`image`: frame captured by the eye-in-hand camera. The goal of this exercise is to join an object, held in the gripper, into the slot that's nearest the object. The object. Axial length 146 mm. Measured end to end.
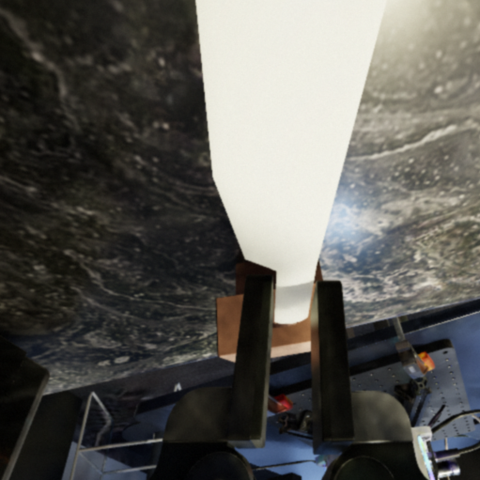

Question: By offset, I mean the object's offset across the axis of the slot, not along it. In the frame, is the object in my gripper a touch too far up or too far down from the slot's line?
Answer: down

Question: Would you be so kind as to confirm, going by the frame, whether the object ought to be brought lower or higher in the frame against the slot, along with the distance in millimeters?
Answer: Higher, 1 mm

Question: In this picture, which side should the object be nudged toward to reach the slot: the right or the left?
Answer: It should be nudged toward the left.

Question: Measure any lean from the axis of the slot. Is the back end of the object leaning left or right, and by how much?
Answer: Right, 3.3°
